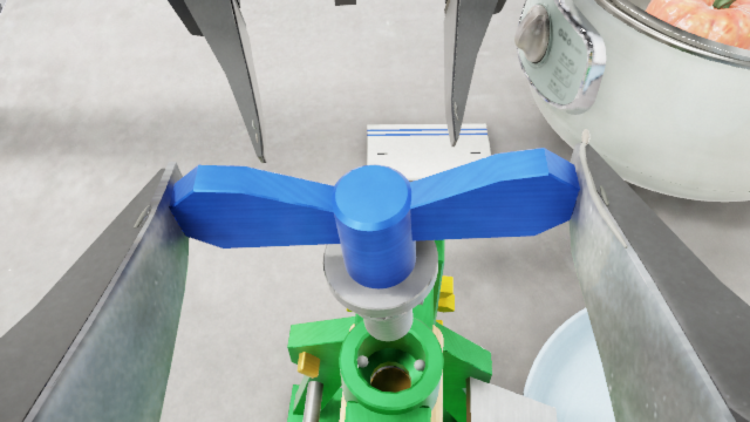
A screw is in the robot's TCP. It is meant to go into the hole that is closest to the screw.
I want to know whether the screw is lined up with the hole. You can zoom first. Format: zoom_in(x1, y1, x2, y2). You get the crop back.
zoom_in(260, 162, 520, 422)
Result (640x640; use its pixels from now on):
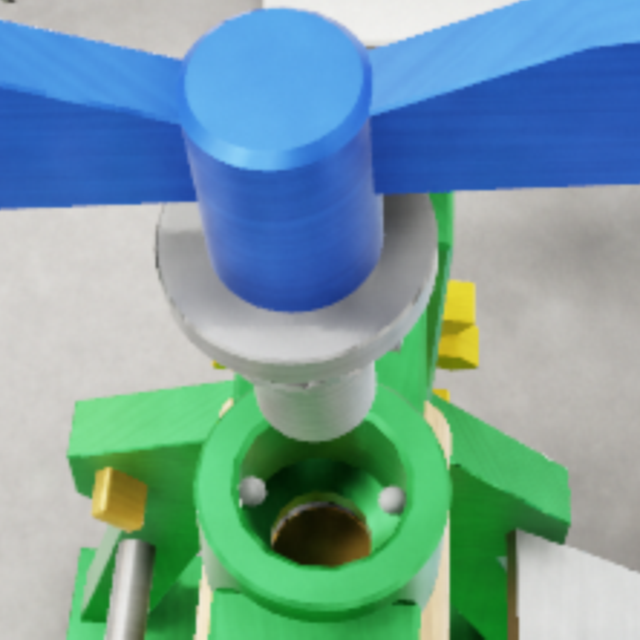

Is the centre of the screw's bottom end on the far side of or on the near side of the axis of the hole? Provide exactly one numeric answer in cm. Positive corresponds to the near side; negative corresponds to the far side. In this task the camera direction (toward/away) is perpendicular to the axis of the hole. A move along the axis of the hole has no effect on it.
0.35

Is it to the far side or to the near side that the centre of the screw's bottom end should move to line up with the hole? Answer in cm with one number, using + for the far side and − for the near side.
0.35

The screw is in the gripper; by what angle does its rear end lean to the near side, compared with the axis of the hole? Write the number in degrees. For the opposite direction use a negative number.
2

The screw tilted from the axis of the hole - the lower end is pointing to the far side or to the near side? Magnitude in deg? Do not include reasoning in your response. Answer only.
far side, 2°

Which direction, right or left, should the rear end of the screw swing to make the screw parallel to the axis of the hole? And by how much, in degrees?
right, 4°

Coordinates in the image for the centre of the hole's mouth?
(322, 482)

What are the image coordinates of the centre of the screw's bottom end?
(316, 391)

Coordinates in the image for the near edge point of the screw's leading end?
(314, 448)

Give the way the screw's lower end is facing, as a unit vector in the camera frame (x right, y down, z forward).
[0.08, 0.58, 0.81]

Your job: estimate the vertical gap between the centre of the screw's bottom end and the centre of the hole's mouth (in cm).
2.94 cm

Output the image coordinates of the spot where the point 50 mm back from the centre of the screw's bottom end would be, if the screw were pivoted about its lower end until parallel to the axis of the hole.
(322, 81)

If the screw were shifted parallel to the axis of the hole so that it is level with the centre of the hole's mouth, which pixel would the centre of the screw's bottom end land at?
(313, 510)
